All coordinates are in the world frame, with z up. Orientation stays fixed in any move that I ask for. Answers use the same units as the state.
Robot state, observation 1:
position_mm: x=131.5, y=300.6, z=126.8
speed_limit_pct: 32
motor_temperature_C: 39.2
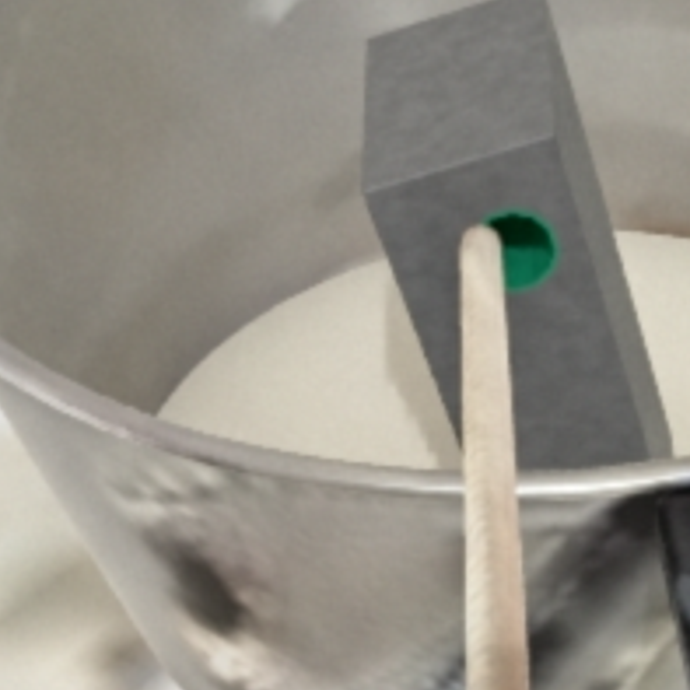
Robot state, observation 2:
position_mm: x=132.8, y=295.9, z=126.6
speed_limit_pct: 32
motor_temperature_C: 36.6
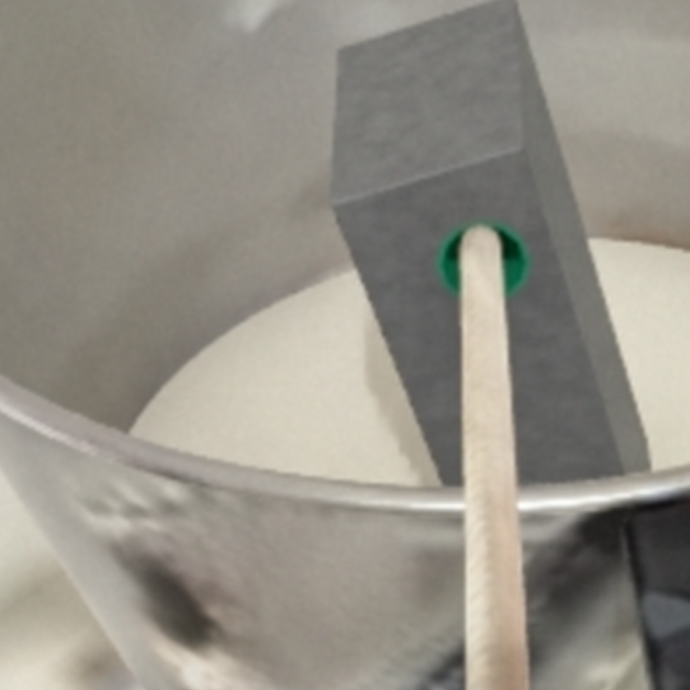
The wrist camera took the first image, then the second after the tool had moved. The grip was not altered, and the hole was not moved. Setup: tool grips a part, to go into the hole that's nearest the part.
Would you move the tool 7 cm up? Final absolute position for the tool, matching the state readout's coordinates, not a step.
x=132.8, y=295.9, z=196.6

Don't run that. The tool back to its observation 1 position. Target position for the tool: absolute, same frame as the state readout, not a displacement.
x=131.5, y=300.6, z=126.8
